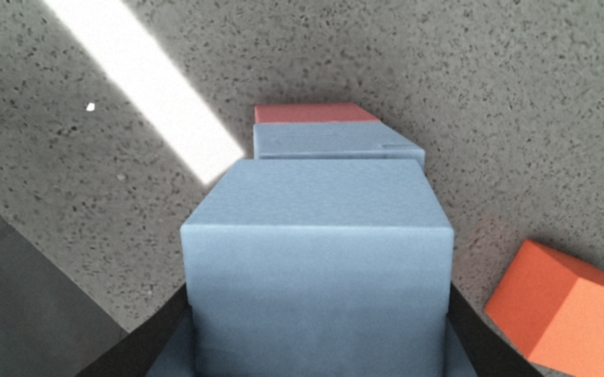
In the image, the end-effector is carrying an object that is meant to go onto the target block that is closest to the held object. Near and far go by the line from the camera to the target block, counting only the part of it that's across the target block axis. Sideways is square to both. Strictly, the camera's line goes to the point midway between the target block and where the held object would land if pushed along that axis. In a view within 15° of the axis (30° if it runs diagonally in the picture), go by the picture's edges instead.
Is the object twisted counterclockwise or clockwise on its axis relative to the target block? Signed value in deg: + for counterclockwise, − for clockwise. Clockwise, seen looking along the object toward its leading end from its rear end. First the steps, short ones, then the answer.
Across its leading end, its midline runs from (241, 241) to (413, 244)
Matched to the target block, that would run from (241, 239) to (413, 246)
So it's rolled about 2° counterclockwise
Final answer: 2

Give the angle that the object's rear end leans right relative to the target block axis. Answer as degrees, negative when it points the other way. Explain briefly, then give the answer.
Leading end at (326, 242)
50 mm back along its center line: (316, 335)
If it were straight, that would be at (363, 333)
The difference has a component of 43.2 px left
At about 4.42 px/mm, that's 43.2 / 4.42 = 9.8 mm
Its rear end leans asin(9.8 / 50) = 11° that way, so its leading end points right
Final answer: -11

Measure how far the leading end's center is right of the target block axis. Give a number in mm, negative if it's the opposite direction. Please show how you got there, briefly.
Leading end at (326, 242), target block at (341, 229)
Gap along the axis ≈ 10.5 mm
Pushed straight on, it lands at (320, 230)
Its miss has a component of 19.2 px left
Scale that way ≈ 2.9 px/mm
Offset = 19.2 / 2.9 = 6.6 mm
Final answer: -6.6

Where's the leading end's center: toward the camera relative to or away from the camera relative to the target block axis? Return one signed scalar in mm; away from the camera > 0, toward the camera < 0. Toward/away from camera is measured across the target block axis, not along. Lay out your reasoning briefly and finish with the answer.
Leading end at (326, 242), target block at (341, 229)
Gap along the axis ≈ 10.5 mm
Pushed straight on, it lands at (320, 230)
Its miss has a component of 8.1 px toward the camera
Scale that way ≈ 2.64 px/mm
Offset = 8.1 / 2.64 = 3.1 mm
Final answer: -3.1
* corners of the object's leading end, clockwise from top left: (236, 158), (417, 158), (409, 321), (246, 316)
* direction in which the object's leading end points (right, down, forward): [0.09, -0.31, 0.95]
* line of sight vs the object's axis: 25 degrees
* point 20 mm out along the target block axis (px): (354, 254)
